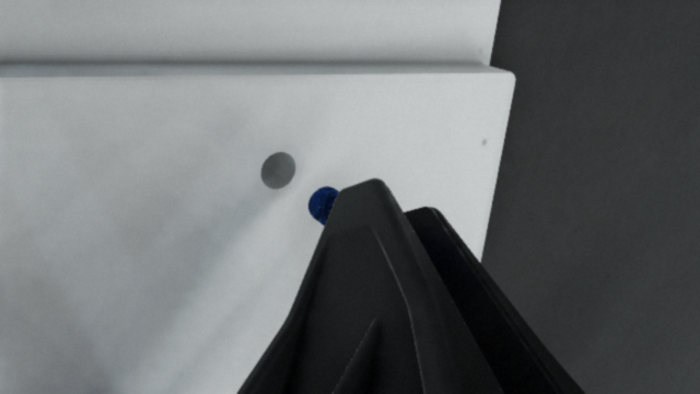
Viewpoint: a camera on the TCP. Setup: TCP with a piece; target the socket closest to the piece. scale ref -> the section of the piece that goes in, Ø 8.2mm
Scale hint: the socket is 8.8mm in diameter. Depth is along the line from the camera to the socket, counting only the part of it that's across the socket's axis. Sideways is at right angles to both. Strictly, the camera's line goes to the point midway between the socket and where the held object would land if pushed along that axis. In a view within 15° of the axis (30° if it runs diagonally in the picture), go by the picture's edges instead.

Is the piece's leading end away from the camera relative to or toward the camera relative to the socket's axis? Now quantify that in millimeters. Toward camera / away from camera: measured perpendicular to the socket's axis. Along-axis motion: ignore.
away, 5.1 mm

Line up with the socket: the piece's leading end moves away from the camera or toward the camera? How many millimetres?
toward, 5.1 mm

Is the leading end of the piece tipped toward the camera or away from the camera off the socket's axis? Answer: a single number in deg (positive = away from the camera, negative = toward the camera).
8

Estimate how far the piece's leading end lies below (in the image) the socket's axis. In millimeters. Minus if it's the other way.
0.3

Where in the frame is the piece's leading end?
(323,203)

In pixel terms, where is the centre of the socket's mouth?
(278,170)

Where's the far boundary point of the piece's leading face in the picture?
(336,211)

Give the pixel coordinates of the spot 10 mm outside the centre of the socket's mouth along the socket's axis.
(299,184)

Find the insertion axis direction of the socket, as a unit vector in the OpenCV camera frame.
[-0.55, -0.34, 0.76]

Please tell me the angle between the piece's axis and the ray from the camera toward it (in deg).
31 degrees

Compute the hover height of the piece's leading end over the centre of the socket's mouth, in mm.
14.5 mm

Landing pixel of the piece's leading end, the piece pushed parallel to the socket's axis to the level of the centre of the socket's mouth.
(292,181)
